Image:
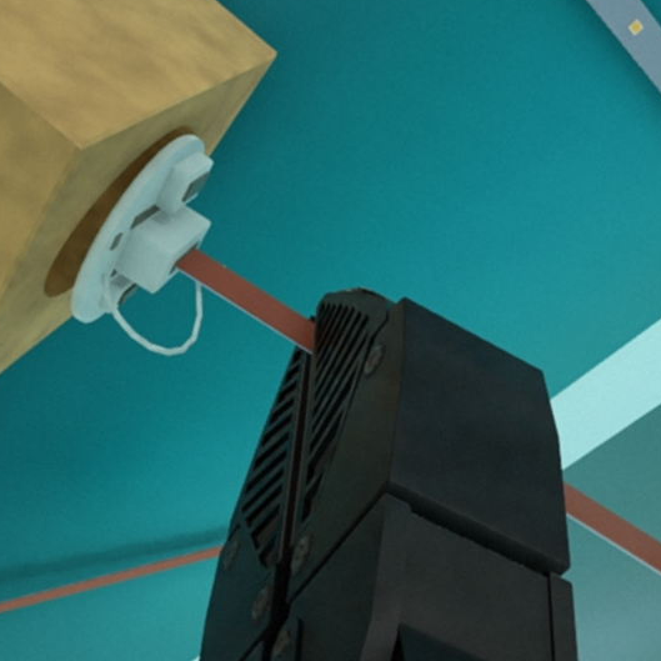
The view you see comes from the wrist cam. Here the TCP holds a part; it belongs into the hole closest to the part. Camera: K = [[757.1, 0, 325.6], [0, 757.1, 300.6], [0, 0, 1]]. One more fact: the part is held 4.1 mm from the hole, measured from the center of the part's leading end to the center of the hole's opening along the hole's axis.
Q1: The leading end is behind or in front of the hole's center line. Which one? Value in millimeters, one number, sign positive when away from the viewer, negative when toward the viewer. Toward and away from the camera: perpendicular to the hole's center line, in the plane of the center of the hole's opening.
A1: -2.2
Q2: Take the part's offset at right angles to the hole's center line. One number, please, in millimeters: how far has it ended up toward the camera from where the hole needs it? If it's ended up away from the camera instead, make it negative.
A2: +2.2 mm
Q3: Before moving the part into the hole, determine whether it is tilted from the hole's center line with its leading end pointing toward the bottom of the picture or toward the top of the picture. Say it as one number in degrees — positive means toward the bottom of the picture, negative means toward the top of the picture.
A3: 7
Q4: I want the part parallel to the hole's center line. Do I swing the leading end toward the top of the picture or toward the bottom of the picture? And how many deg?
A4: 7° up
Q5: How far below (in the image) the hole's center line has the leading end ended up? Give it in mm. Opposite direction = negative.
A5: 0.4
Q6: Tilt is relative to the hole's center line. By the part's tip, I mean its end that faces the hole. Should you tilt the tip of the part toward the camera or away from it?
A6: toward
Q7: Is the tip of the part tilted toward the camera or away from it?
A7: away
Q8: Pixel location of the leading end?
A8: (135, 226)
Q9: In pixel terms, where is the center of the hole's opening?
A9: (122, 212)
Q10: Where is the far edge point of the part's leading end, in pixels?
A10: (153, 239)
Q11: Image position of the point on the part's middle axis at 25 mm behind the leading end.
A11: (244, 294)
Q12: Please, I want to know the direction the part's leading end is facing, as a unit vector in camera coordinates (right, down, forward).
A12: [-0.84, -0.54, -0.03]
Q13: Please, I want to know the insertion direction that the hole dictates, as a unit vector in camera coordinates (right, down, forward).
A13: [-0.77, -0.64, -0.07]
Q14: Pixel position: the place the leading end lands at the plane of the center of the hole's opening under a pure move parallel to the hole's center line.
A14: (118, 212)
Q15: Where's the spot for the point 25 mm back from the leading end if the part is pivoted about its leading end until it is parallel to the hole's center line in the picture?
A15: (235, 307)
